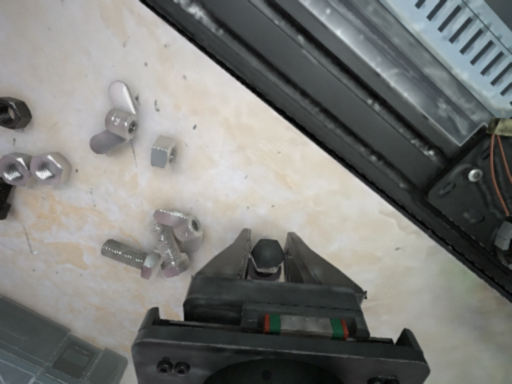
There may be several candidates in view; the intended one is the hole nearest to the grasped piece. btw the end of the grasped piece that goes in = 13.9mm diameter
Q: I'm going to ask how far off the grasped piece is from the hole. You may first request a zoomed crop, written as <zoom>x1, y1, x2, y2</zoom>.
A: <zoom>190, 210, 290, 310</zoom>
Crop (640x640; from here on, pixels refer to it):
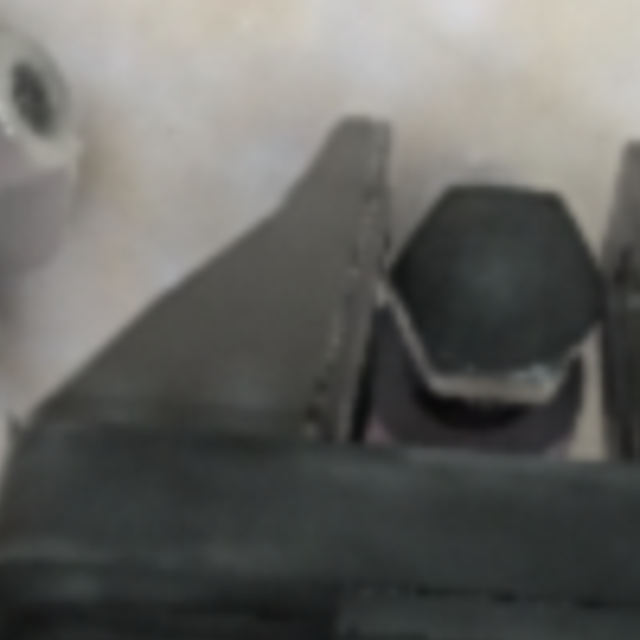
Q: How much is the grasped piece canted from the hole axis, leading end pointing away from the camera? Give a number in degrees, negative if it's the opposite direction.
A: 14.4
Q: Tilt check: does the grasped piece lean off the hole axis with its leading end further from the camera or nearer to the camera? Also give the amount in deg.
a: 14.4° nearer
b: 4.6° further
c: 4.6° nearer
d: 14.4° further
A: d
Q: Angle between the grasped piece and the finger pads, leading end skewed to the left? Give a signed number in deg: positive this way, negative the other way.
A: -3.0
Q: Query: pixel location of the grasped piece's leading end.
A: (486,360)
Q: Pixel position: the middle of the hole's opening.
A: (472,366)
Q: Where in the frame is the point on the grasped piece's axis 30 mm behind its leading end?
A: (499,291)
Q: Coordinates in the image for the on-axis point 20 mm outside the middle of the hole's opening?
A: (488,283)
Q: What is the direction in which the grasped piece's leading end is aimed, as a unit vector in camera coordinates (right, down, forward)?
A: [-0.02, 0.50, 0.87]
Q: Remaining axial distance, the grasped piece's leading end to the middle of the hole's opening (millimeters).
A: 1.9 mm
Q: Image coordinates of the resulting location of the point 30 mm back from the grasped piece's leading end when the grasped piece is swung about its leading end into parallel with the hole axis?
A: (511,229)
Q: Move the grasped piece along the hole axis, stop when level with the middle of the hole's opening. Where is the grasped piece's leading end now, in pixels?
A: (484,368)
